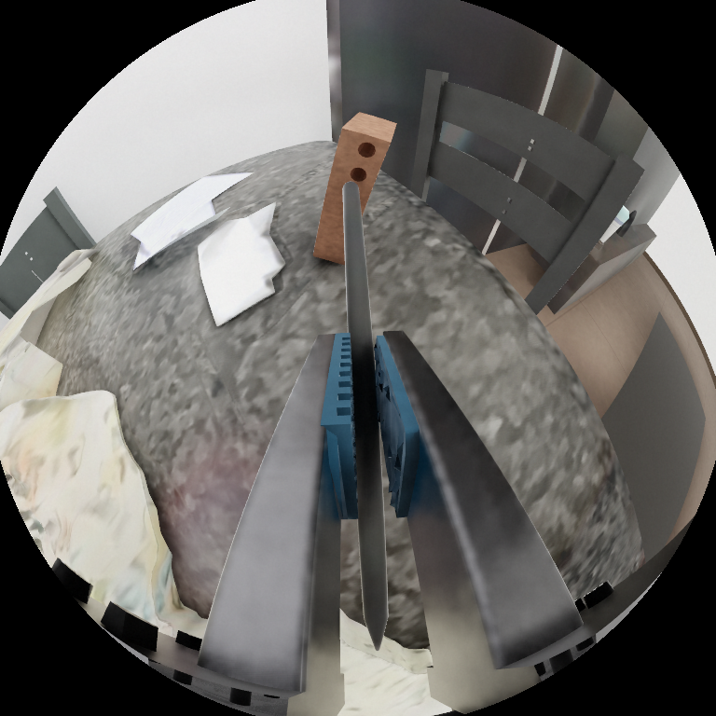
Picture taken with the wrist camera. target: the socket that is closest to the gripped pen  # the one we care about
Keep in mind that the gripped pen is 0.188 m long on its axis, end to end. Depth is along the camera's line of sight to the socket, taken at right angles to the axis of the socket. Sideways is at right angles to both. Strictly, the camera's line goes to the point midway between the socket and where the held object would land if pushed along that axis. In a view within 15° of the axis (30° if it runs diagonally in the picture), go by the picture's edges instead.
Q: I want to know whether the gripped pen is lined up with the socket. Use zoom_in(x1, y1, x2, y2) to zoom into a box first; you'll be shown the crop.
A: zoom_in(310, 140, 410, 240)
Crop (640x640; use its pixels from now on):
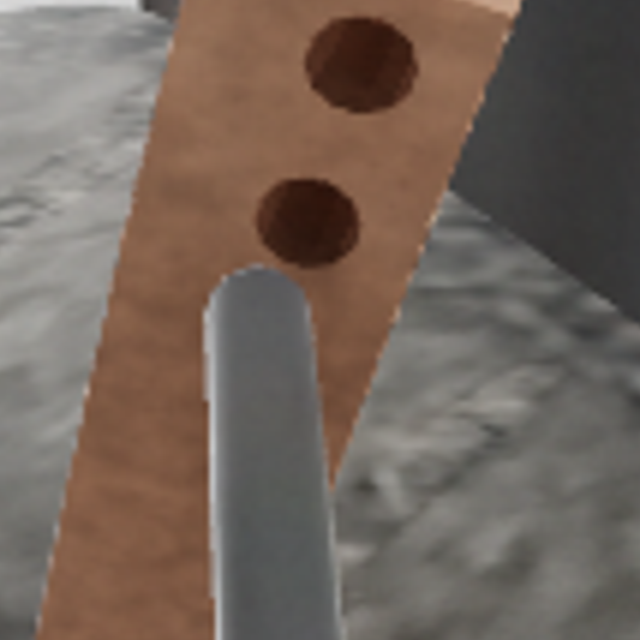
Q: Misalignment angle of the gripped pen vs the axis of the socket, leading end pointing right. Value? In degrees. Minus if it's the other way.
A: -15
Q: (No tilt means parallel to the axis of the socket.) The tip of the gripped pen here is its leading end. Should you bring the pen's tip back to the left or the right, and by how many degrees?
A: The right, 15°
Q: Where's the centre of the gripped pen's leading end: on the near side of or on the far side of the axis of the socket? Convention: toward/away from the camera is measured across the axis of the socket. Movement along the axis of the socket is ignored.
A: near side
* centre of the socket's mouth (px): (307, 223)
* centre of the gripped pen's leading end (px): (257, 297)
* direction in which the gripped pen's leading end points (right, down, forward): [-0.05, -0.95, 0.31]
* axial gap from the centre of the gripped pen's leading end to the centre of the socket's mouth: 20.0 mm
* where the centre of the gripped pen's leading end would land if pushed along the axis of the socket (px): (304, 198)
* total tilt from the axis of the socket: 15°
